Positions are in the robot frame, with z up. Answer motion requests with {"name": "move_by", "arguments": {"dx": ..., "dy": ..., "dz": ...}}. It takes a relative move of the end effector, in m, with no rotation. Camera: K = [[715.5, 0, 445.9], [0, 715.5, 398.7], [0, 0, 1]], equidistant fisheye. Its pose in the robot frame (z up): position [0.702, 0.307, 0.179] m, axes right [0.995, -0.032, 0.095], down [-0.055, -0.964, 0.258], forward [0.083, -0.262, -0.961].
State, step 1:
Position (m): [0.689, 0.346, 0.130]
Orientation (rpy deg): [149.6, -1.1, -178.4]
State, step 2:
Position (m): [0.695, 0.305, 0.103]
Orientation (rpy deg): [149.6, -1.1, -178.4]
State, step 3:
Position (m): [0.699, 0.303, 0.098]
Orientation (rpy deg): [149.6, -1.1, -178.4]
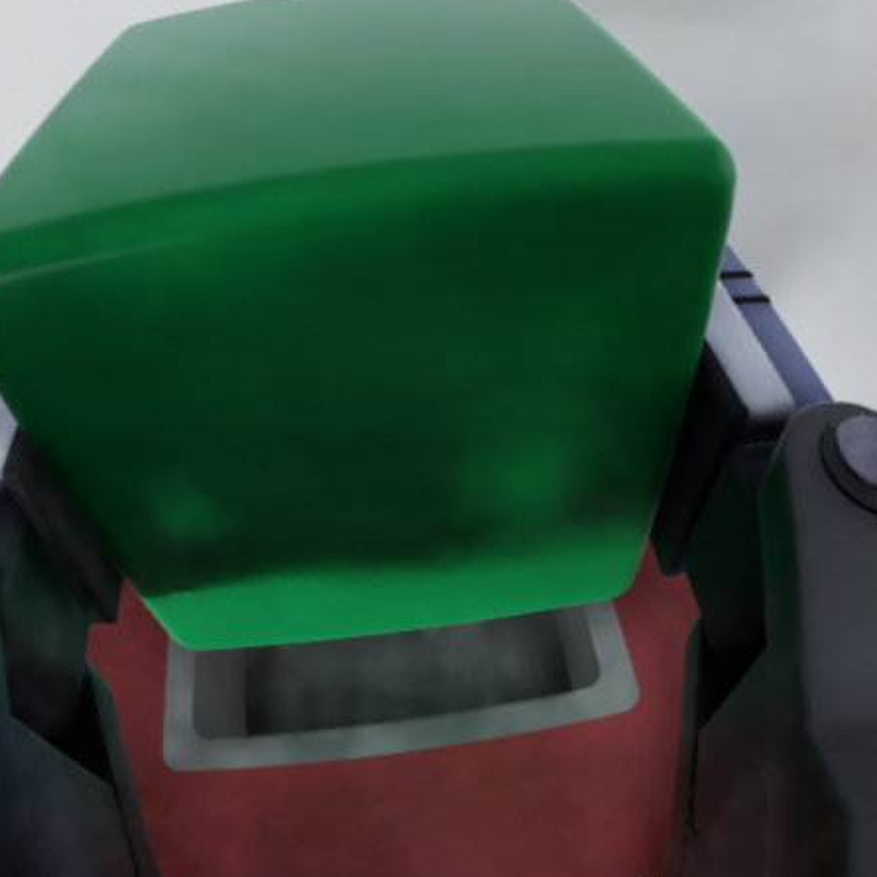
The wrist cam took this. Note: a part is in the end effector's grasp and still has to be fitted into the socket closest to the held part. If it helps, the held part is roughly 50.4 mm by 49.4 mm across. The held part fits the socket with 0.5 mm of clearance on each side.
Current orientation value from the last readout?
[149.6, -1.1, -178.4]
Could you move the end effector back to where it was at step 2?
{"name": "move_by", "arguments": {"dx": -0.004, "dy": 0.002, "dz": 0.005}}
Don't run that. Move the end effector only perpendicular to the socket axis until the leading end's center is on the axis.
{"name": "move_by", "arguments": {"dx": -0.003, "dy": -0.002, "dz": 0.003}}
